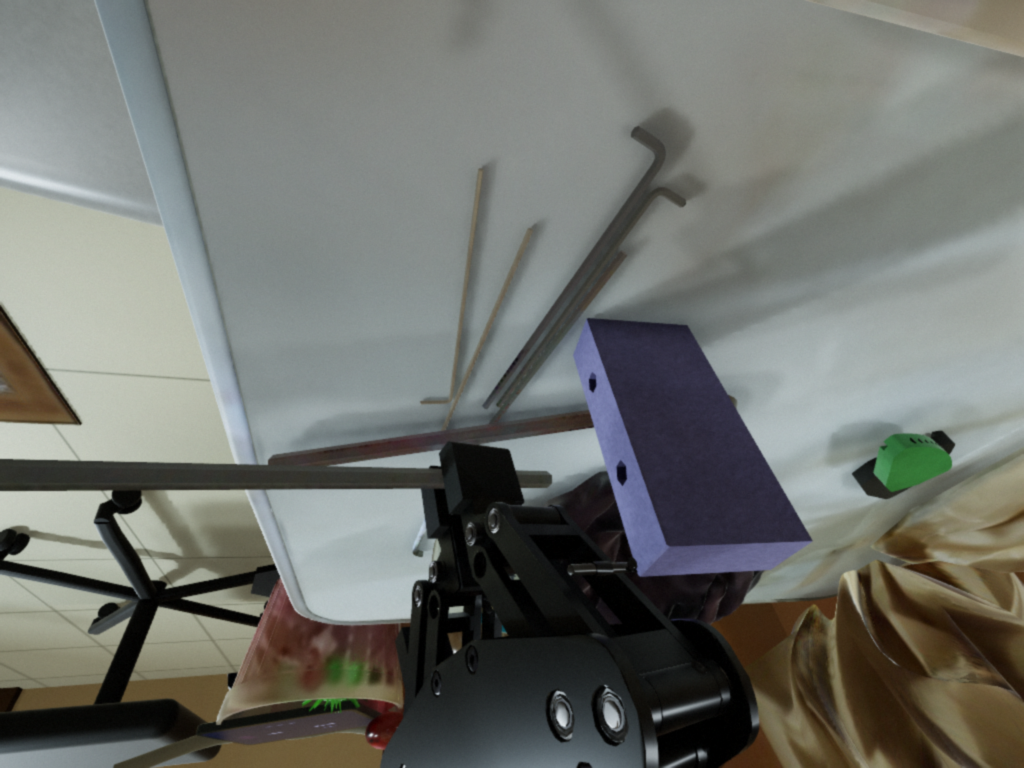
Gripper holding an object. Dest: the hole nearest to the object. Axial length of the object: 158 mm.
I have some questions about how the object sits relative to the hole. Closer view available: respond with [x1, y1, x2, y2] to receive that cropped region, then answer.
[480, 400, 640, 560]
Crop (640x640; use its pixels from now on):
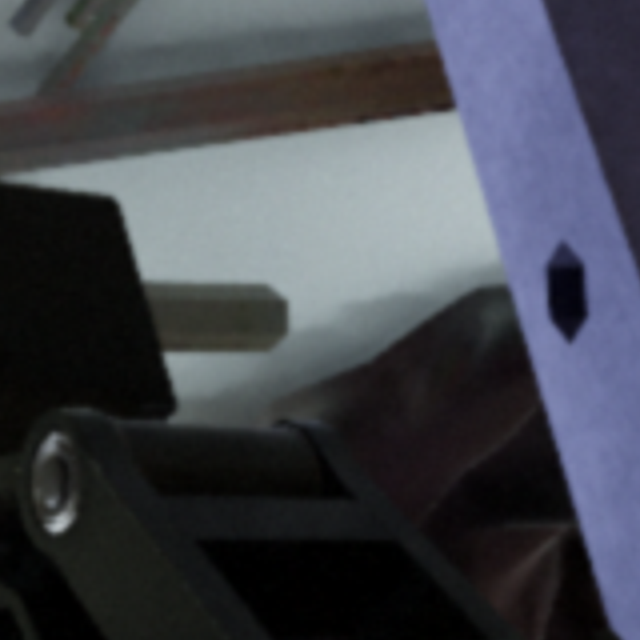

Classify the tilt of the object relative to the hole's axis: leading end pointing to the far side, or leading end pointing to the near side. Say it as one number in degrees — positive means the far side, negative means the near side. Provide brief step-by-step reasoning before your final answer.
If it were straight, the object would be seen about 74° from end-on
It's seen about 49° from end-on
Its rear end leans 74 - 49 = 25° to the near side, so its leading end points to the far side
=> 25

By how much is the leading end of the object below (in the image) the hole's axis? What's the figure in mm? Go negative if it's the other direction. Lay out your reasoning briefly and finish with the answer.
Leading end at (272, 317), hole at (566, 291)
Gap along the axis ≈ 25.1 mm
Pushed straight in, it lands at (568, 316)
Its miss has a component of 25.1 px toward the bottom of the picture
Scale that way ≈ 12.51 px/mm
Offset = 25.1 / 12.51 = 2.0 mm
=> 2.0

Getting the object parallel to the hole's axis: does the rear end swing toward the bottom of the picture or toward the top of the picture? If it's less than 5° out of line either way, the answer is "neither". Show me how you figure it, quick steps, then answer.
Leading end at (272, 317)
10 mm back along its center line: (171, 317)
If it were straight, that would be at (148, 318)
The difference has a component of 1.5 px toward the top of the picture
At about 13.36 px/mm, that's 1.5 / 13.36 = 0.1 mm
Its rear end leans asin(0.1 / 10) = 1° that way, so its leading end points toward the bottom of the picture
=> neither

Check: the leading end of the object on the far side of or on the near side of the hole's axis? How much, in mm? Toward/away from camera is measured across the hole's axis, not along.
near side, 0.3 mm

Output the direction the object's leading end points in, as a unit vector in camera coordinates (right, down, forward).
[0.80, 0.13, 0.58]

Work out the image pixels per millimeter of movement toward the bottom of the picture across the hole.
12.5

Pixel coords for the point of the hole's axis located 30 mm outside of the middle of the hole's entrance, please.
(211, 291)

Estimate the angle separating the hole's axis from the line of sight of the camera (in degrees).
65°

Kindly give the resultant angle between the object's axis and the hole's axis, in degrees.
24°
